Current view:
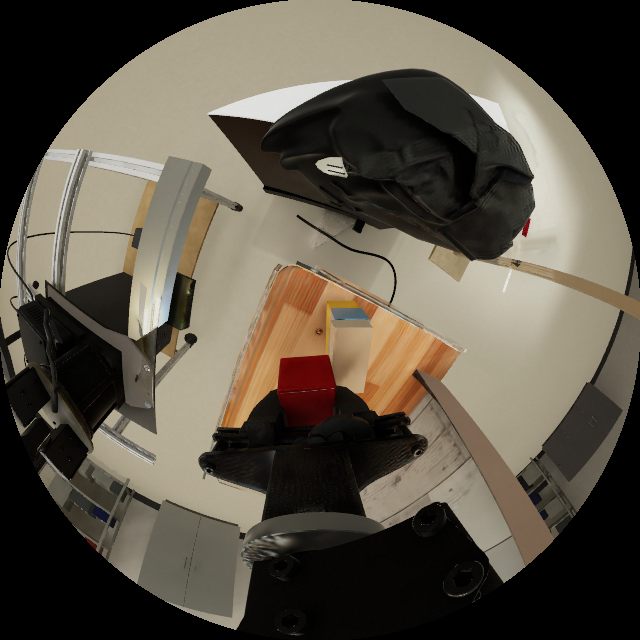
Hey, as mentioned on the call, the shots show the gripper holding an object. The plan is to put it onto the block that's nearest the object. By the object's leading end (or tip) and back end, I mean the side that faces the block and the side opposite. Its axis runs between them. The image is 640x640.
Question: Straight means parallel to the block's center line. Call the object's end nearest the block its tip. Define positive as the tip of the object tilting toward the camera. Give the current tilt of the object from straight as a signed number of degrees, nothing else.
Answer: 6

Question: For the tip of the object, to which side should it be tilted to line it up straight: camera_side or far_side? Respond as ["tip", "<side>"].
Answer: ["tip", "far_side"]

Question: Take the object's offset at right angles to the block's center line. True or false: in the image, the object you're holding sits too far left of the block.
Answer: True

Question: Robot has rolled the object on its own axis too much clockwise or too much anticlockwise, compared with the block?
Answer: anticlockwise

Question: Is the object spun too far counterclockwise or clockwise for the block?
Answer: Counterclockwise

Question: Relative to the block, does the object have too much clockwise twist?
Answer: No.
